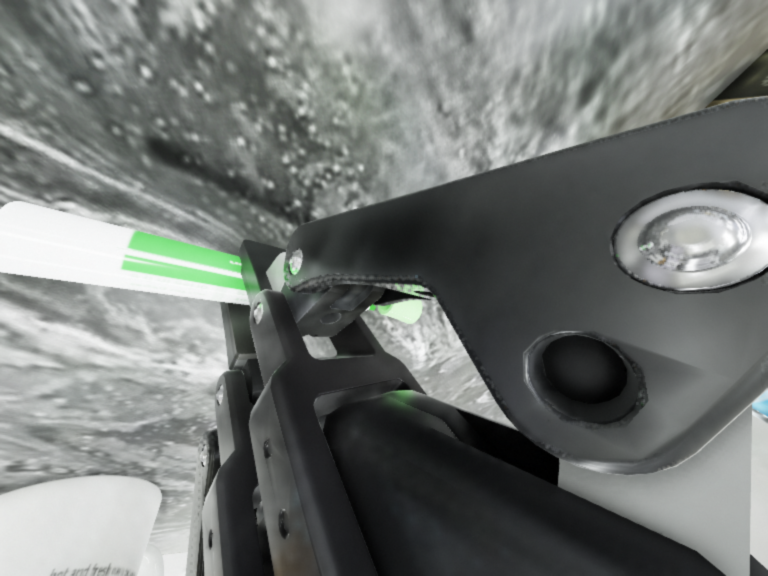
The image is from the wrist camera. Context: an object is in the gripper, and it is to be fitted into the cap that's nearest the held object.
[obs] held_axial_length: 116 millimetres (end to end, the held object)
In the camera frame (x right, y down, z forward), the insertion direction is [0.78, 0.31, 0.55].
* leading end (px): [373, 307]
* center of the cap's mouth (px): [385, 300]
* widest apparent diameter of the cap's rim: 21 px
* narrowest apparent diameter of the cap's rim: 12 px
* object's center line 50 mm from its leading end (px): [287, 290]
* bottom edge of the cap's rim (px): [382, 310]
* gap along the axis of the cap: 8 mm
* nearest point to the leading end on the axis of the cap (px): [375, 296]
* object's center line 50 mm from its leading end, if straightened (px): [285, 278]
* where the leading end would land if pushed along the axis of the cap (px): [385, 310]

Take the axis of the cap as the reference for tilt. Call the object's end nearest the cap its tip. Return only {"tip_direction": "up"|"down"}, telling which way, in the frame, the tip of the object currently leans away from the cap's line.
{"tip_direction": "up"}

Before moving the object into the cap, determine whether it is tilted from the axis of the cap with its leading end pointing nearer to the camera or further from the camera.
further
